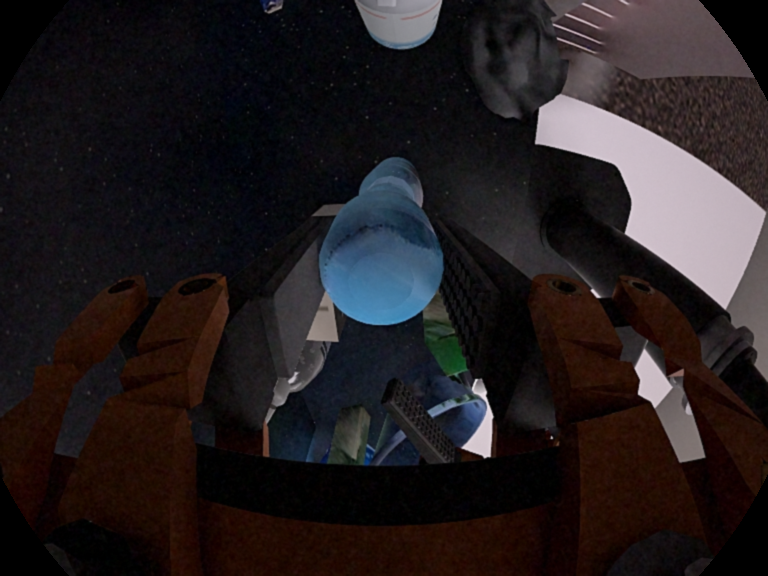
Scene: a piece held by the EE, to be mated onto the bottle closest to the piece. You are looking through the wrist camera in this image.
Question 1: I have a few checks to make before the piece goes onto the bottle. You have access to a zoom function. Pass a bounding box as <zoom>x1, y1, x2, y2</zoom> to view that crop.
<zoom>310, 150, 480, 320</zoom>
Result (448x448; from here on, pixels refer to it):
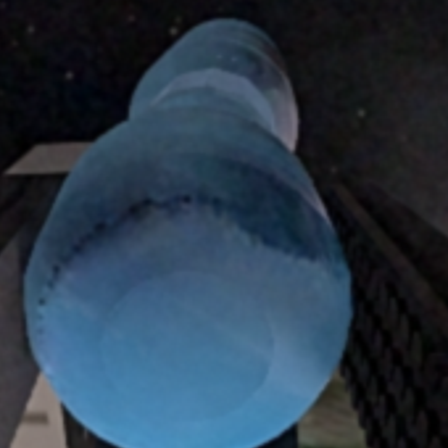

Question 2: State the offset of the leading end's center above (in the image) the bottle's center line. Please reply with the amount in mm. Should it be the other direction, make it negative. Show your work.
Leading end at (188, 239), bottle at (203, 159)
Gap along the axis ≈ 60.7 mm
Pushed straight on, it lands at (213, 143)
Its miss has a component of 16.7 px up in the image
Scale that way ≈ 4.44 px/mm
Offset = 16.7 / 4.44 = 3.8 mm
Answer: +3.8

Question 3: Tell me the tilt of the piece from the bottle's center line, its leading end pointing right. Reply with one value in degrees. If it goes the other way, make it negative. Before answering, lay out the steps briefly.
Leading end at (188, 239)
30 mm back along its center line: (187, 339)
If it were straight, that would be at (164, 334)
The difference has a component of 23.2 px right
At about 9.23 px/mm, that's 23.2 / 9.23 = 2.5 mm
Its tail end leans asin(2.5 / 30) = 5° that way, so its leading end points left
Answer: -5
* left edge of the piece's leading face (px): (54, 240)
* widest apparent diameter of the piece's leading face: 268 px
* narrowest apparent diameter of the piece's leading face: 248 px
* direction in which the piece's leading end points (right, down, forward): [0.00, -0.50, 0.86]
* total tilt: 5 degrees
